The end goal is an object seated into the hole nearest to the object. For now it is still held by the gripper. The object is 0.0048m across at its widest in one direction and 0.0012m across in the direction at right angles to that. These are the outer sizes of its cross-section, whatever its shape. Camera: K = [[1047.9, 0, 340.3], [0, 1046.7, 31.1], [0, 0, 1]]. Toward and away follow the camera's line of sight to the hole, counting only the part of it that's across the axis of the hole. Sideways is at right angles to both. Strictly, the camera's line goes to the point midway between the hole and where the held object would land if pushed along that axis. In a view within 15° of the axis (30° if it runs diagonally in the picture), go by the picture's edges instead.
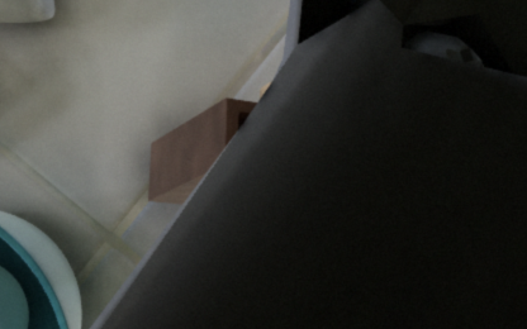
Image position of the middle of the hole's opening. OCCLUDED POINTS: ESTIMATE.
[244, 125]
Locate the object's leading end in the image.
[261, 96]
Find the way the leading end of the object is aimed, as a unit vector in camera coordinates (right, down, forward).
[-0.61, 0.36, 0.71]
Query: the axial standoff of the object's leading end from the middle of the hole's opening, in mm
7.0
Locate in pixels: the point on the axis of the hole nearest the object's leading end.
[256, 119]
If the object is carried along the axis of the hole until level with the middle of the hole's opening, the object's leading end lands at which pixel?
[249, 103]
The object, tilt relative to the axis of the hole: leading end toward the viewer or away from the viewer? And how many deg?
Can't tell exactly from this view: somewhere between 32.0° toward and 1.0° away. I'd look again from closer, or from another side.
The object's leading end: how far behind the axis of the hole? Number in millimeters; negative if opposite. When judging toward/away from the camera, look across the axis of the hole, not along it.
+4.6
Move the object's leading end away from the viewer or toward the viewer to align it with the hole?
Toward
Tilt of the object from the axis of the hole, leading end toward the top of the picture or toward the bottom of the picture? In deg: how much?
Can't tell exactly from this view: somewhere between 23.0° up and 11.0° down. A closer look or another angle would help.
